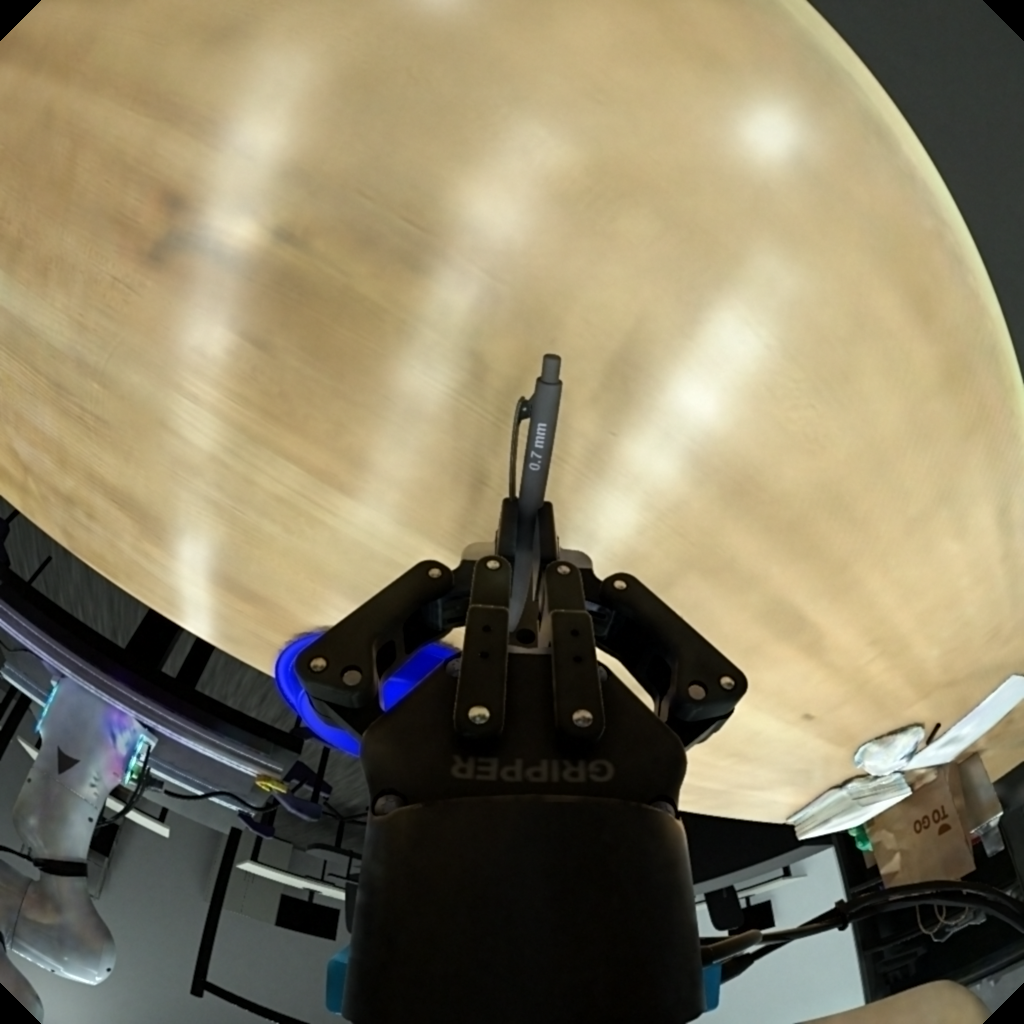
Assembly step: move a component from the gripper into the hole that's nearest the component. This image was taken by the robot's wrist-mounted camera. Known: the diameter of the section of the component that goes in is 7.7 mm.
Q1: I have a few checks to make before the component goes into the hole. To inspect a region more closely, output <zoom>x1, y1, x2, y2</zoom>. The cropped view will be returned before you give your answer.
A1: <zoom>460, 590, 560, 690</zoom>
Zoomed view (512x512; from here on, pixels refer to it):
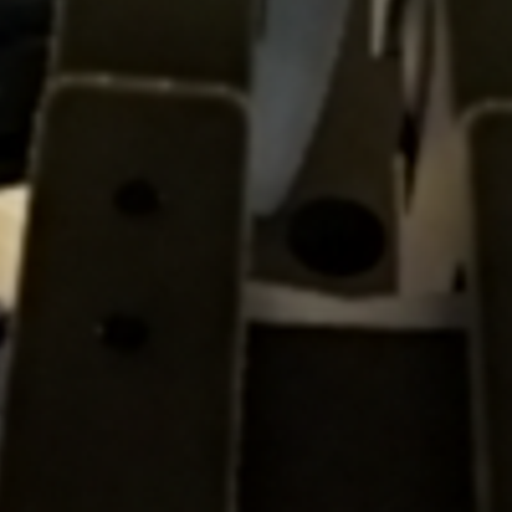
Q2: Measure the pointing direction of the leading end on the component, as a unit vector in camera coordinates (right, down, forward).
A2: [-0.09, 0.81, 0.58]
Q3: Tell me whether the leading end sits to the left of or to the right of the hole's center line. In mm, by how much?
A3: 8 mm left
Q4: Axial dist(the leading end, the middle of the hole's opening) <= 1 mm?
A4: yes
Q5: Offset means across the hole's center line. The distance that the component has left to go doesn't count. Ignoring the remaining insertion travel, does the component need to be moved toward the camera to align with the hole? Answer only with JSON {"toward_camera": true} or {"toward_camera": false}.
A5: {"toward_camera": true}
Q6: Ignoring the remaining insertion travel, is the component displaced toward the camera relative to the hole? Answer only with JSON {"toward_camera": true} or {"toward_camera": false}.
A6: {"toward_camera": false}
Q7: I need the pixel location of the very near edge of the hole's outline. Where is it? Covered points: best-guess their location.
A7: (330, 275)
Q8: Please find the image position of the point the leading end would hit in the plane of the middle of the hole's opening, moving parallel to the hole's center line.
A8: (259, 201)
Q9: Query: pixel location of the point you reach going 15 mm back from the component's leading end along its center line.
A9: (274, 96)
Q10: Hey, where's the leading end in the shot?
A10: (259, 199)
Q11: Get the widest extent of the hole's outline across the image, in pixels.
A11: 103
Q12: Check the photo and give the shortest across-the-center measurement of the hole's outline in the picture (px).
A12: 78
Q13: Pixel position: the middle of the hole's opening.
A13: (336, 236)
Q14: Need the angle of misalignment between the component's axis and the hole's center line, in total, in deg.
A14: 0
